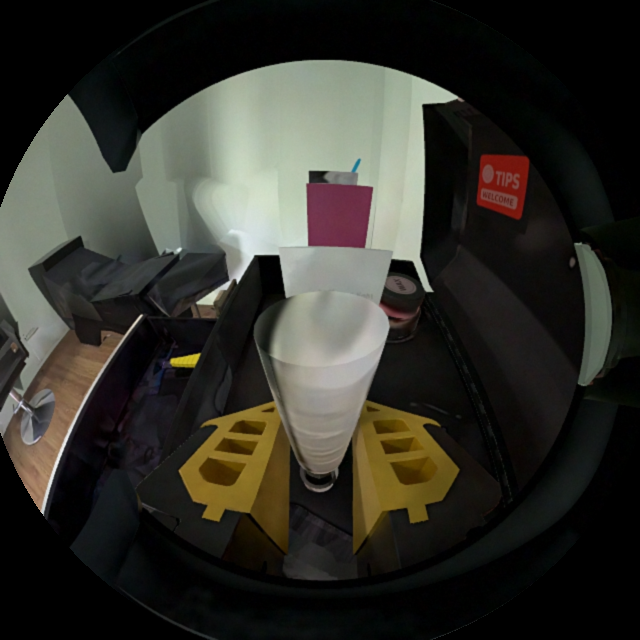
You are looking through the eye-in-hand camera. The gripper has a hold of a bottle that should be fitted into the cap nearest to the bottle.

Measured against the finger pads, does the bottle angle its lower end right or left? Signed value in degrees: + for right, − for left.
-1
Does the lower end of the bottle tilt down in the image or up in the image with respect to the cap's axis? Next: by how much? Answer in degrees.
Down, 3 deg
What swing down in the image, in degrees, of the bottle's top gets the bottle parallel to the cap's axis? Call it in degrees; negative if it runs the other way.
3
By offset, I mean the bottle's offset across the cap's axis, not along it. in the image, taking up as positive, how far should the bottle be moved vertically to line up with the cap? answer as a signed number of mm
-1.8 mm
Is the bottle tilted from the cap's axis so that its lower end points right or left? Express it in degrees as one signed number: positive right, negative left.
0
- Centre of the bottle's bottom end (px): (319,465)
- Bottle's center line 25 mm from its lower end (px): (319,451)
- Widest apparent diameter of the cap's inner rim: 31 px
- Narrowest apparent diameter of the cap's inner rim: 27 px
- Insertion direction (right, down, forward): [-0.02, 0.77, 0.64]
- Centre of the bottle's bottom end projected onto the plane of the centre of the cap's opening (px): (318,468)
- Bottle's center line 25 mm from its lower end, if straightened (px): (319,453)
